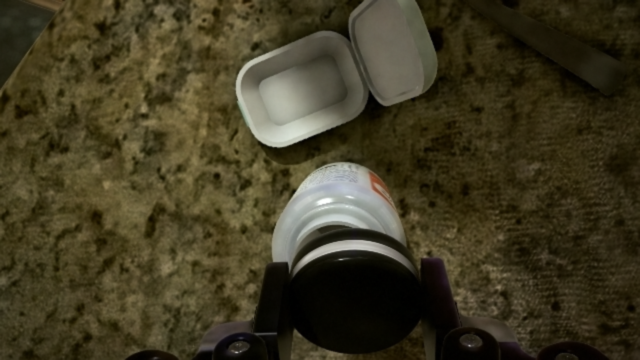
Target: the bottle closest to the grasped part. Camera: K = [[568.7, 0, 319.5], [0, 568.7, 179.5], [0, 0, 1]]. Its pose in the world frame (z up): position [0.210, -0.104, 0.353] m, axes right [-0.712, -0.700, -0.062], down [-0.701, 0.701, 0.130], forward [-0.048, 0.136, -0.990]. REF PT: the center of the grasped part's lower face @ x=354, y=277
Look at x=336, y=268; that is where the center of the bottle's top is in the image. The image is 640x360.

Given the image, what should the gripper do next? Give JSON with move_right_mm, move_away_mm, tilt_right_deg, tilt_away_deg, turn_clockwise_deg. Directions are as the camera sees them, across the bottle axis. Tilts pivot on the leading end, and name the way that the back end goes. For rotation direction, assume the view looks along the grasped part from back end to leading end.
{"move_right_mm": -5.9, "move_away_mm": 0.6, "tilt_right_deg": -2, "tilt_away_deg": -26, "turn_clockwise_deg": 0}
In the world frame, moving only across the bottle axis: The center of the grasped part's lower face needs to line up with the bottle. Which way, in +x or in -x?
+x
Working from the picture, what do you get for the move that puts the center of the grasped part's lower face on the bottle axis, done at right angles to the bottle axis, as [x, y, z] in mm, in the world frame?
[4.0, 4.3, 0.0]
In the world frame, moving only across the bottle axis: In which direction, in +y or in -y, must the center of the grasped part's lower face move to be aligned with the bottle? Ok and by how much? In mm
4 mm +y
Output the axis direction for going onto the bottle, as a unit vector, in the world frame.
[0.00, 0.00, -1.00]
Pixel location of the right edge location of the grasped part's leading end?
x=418, y=279
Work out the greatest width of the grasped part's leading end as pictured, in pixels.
128
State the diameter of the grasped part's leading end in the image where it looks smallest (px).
94
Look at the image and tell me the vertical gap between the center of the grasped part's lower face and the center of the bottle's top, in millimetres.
10
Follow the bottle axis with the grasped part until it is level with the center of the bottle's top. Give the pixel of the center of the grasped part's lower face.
x=354, y=267
